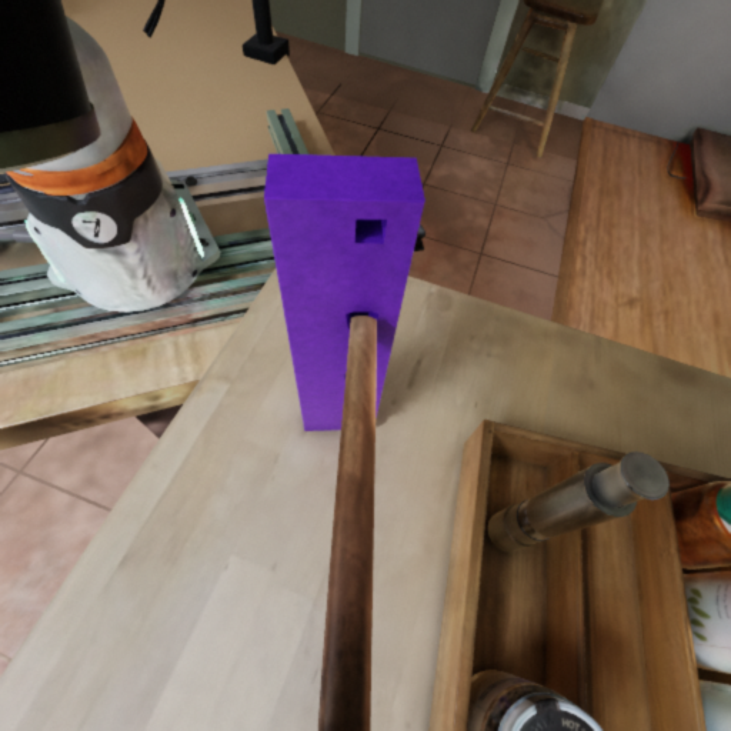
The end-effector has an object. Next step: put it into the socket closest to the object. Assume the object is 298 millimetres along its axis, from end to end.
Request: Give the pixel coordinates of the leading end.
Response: [363, 323]
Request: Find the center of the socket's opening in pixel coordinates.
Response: [361, 321]
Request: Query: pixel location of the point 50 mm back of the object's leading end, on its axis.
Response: [358, 413]
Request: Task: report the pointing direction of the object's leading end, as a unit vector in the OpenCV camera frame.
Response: [0.04, -0.86, 0.51]
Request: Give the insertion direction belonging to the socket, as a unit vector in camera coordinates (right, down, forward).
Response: [-0.06, -0.86, 0.51]
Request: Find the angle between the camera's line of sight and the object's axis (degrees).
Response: 53°
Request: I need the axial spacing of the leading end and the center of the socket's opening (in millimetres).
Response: 3 mm
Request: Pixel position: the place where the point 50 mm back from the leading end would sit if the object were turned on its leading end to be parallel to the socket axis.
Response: [369, 413]
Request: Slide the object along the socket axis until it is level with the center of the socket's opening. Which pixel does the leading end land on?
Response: [362, 318]
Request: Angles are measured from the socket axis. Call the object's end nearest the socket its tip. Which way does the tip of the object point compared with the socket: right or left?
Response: Right
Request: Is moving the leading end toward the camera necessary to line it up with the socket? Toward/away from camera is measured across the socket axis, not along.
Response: no
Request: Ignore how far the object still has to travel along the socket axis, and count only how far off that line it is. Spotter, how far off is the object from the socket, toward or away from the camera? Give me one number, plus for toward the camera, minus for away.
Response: +2 mm
